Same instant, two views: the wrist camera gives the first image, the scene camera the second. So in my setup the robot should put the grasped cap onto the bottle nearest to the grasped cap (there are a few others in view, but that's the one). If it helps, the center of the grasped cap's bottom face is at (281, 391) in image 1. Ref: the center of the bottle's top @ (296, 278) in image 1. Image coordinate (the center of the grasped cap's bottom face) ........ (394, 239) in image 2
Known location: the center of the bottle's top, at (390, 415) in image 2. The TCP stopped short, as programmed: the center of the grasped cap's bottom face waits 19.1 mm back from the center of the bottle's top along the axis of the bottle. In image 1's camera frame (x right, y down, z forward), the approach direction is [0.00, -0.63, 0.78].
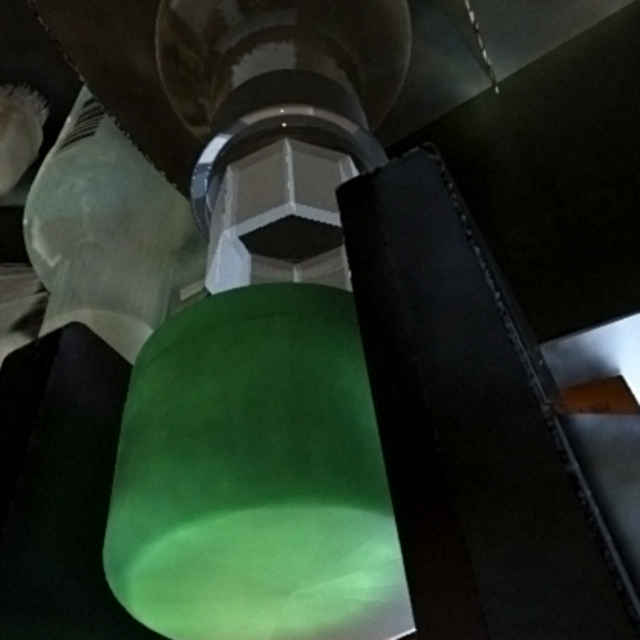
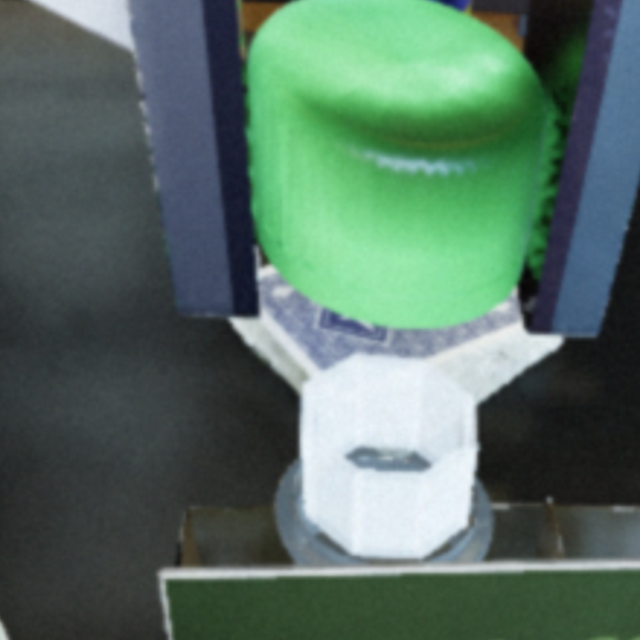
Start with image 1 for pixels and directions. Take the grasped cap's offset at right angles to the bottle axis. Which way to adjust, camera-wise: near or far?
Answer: Far.

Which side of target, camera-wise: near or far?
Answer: Near.
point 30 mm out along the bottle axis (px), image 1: (314, 532)
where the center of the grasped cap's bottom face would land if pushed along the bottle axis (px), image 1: (276, 254)
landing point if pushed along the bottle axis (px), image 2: (387, 388)

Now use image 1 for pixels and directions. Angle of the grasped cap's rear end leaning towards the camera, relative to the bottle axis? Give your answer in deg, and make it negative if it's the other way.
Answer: -1
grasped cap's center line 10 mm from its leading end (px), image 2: (399, 142)
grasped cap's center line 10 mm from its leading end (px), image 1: (286, 497)
